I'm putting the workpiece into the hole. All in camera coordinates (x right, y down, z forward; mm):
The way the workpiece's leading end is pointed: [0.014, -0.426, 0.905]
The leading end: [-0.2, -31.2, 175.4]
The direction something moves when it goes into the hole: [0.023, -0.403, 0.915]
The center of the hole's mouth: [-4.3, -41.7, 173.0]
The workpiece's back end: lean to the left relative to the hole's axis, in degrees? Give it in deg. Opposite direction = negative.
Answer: -1
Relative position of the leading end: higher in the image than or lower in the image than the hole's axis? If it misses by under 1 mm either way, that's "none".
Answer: lower
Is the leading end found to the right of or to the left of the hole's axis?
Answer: right
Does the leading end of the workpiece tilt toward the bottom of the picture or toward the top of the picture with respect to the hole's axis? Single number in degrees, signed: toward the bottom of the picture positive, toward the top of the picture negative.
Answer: -1
